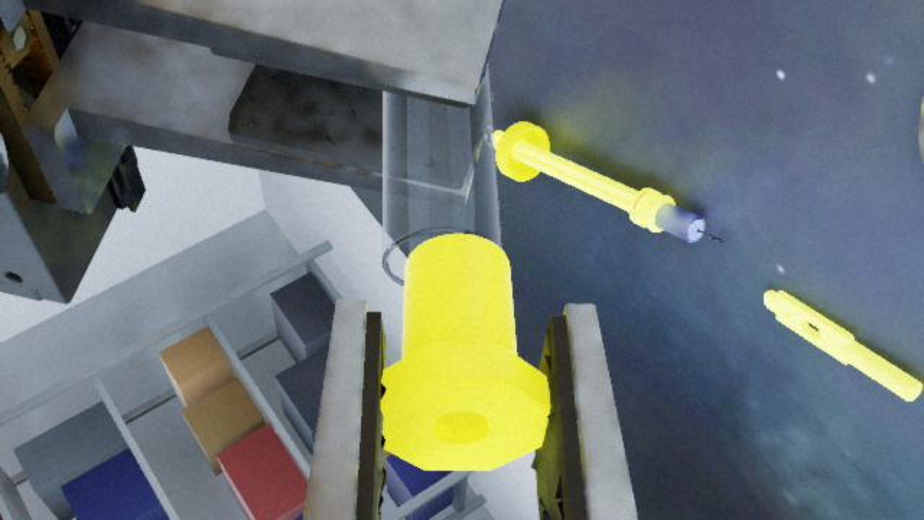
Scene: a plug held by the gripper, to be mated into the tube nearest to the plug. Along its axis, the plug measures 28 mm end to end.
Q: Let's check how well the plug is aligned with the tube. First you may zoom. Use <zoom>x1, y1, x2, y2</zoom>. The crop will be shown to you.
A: <zoom>270, 160, 620, 510</zoom>
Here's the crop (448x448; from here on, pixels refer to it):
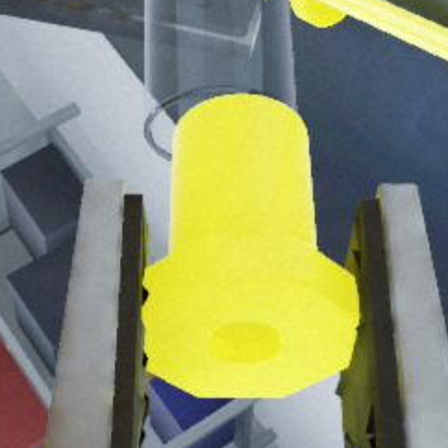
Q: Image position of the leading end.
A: x=240, y=137
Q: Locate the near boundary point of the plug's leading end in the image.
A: x=239, y=91
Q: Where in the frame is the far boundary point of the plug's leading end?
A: x=241, y=180
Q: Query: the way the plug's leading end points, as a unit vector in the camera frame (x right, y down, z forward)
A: [-0.02, -0.75, 0.66]
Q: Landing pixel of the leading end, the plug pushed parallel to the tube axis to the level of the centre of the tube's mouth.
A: x=239, y=118
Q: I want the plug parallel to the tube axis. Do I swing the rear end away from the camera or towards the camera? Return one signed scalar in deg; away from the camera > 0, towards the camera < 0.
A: +10
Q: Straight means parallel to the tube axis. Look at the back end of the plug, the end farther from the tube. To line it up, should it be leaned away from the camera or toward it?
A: Away
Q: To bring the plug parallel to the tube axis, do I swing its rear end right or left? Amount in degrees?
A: right, 1°
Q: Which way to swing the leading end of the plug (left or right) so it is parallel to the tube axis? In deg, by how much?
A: left, 1°
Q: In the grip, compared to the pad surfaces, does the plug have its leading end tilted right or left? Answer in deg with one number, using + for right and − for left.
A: 0
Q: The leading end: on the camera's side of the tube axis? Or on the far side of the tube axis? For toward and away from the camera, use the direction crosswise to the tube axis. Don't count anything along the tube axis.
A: camera's side
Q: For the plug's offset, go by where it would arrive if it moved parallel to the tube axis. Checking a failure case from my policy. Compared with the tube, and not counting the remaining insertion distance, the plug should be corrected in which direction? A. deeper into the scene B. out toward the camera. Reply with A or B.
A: A
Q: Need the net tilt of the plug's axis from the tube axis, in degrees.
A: 10°
